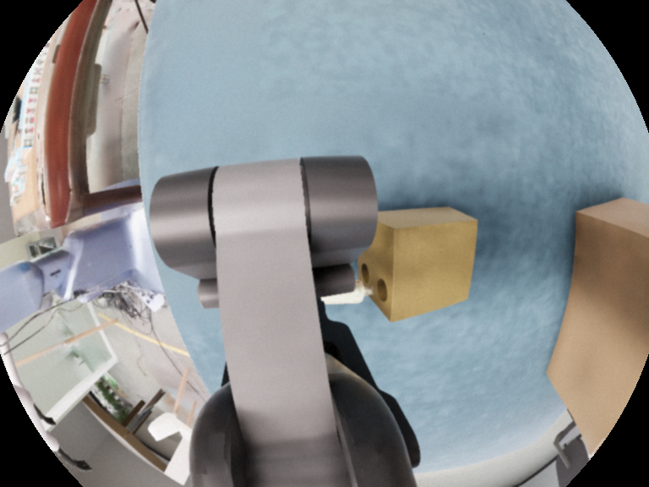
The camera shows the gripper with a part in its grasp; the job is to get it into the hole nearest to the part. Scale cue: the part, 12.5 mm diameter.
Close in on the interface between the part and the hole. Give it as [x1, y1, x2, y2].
[330, 240, 430, 340]
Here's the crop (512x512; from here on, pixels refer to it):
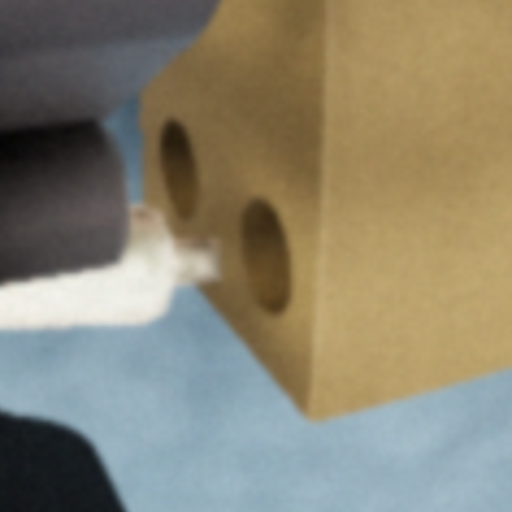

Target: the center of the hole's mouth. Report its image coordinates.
(265, 257)

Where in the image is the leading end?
(217, 260)

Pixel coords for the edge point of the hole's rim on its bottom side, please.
(276, 317)

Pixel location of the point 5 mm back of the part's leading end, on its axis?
(170, 262)

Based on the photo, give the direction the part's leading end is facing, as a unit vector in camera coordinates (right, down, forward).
[1.00, -0.04, -0.07]

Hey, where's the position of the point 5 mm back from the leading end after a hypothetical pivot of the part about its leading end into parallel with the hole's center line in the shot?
(173, 268)

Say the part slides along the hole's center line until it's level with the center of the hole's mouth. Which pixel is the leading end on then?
(273, 249)

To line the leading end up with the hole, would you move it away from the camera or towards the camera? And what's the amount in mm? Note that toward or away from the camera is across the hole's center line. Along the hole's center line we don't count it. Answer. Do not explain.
away, 2.6 mm

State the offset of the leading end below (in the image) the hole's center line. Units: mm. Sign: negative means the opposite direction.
-0.7

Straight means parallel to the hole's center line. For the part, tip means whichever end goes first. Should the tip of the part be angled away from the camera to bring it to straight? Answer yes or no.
yes

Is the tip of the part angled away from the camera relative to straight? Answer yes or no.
no

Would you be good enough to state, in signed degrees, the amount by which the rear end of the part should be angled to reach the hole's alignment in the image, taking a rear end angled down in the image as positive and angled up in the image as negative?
+8°

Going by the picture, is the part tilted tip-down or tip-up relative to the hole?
tip-down

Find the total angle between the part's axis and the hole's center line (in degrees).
15°
